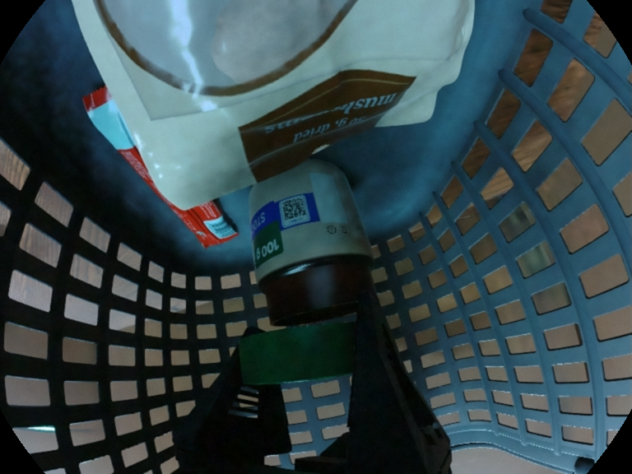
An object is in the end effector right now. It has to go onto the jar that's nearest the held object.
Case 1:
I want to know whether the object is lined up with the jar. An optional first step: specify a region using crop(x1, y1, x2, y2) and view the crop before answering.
crop(150, 160, 410, 420)
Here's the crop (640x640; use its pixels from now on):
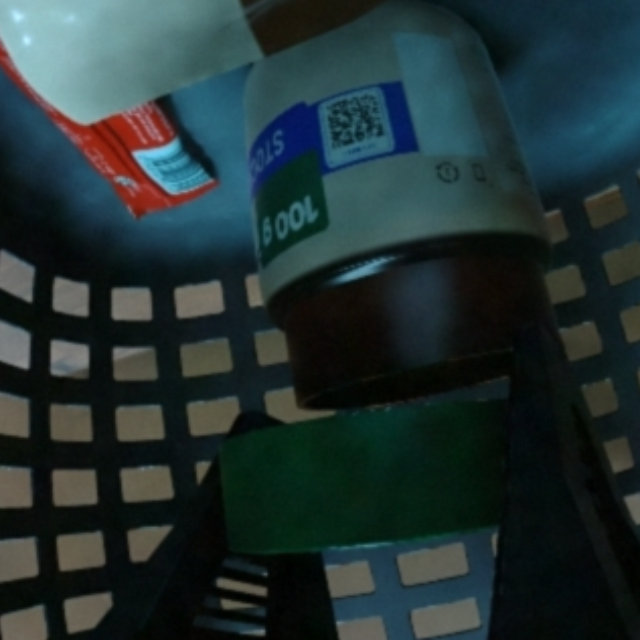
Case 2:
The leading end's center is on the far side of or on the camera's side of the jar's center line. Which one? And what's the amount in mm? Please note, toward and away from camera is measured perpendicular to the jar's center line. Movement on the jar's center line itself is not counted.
Hard to tell from this view: somewhere between 18.0 mm to the camera's side and 2.0 mm to the camera's side. A closer look or another angle would help.
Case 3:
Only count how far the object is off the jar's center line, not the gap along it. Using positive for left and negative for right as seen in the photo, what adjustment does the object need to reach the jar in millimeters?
-11.4 mm
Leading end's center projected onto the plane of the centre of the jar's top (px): (378, 390)
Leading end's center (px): (387, 438)
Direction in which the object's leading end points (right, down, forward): [-0.14, -0.85, 0.51]
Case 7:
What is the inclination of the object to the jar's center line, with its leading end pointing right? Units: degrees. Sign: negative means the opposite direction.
+3.7
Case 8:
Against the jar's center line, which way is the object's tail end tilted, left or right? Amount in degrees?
Left, 3.7 deg
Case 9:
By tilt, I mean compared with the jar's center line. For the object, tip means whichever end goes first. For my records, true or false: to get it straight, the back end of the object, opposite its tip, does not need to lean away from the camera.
False
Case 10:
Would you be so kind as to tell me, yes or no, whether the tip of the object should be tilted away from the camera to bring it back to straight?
No
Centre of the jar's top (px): (431, 383)
